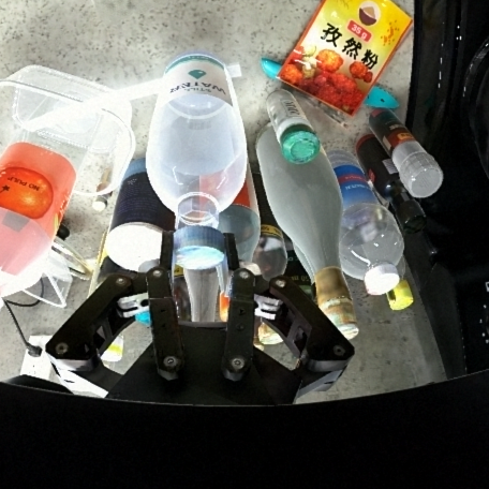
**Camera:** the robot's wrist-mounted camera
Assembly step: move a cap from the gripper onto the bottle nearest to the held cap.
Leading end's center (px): [198, 238]
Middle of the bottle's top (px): [196, 225]
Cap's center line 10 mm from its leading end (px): [198, 253]
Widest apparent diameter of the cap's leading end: 53 px
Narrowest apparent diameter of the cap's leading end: 26 px
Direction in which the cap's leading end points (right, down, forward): [0.03, -0.90, 0.43]
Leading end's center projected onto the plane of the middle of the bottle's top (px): [198, 231]
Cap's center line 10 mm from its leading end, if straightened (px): [198, 251]
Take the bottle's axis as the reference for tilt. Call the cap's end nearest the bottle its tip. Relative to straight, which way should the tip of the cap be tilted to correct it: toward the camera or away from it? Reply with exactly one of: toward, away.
away
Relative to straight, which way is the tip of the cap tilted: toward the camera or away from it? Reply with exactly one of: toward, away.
toward
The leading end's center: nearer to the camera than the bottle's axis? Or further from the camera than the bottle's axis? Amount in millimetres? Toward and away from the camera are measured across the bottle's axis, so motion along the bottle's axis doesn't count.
Further, 6 mm
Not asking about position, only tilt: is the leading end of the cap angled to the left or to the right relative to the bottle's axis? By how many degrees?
0°
